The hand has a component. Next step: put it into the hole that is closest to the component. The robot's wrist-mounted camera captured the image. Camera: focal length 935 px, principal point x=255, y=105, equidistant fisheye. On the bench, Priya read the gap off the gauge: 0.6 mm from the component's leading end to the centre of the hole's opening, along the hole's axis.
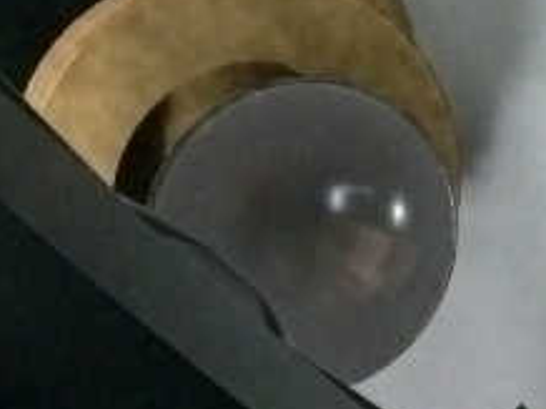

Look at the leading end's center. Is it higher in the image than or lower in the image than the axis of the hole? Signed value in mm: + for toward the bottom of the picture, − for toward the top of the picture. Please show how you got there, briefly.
Leading end at x=268, y=214, hole at x=255, y=203
Gap along the axis ≈ 0.6 mm
Pushed straight in, it lands at x=267, y=213
Its miss has a component of 10.6 px toward the bottom of the picture
Scale that way ≈ 5.34 px/mm
Offset = 10.6 / 5.34 = 2.0 mm
Final answer: 2.0
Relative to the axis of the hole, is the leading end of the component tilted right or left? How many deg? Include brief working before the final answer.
Leading end at x=268, y=214
20 mm back along its center line: x=297, y=235
If it were straight, that would be at x=306, y=241
The difference has a component of 8.3 px left
At about 5.82 px/mm, that's 8.3 / 5.82 = 1.4 mm
Its tail end leans asin(1.4 / 20) = 4° that way, so its leading end points right
Final answer: Right, 4 deg
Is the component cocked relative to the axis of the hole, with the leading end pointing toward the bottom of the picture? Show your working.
Leading end at x=268, y=214
20 mm back along its center line: x=297, y=235
If it were straight, that would be at x=306, y=241
The difference has a component of 6.9 px toward the top of the picture
At about 5.95 px/mm, that's 6.9 / 5.95 = 1.2 mm
Its tail end leans asin(1.2 / 20) = 3° that way, so its leading end points toward the bottom of the picture
Final answer: Yes
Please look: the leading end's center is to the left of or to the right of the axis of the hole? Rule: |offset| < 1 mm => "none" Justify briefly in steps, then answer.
Leading end at x=268, y=214, hole at x=255, y=203
Gap along the axis ≈ 0.6 mm
Pushed straight in, it lands at x=267, y=213
Its miss has a component of 11.4 px right
Scale that way ≈ 5.25 px/mm
Offset = 11.4 / 5.25 = 2.2 mm
Final answer: Right
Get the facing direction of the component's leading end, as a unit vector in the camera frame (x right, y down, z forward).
[-0.23, -0.06, 0.97]
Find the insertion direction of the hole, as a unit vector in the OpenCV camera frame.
[-0.30, -0.11, 0.95]
